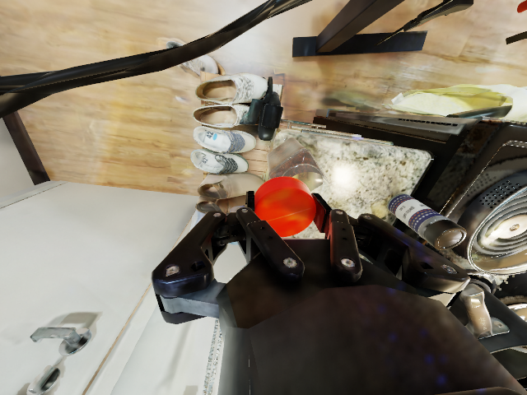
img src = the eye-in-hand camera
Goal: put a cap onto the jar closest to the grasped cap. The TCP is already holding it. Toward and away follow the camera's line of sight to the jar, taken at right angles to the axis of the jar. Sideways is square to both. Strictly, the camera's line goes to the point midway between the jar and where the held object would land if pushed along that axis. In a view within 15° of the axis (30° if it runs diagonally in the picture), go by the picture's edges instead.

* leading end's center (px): (281, 201)
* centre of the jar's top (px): (305, 195)
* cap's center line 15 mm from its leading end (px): (284, 210)
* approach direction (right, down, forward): [-0.02, -0.47, 0.88]
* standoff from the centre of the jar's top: 8.8 mm
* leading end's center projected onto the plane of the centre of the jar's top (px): (280, 197)
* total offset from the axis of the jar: 25.3 mm
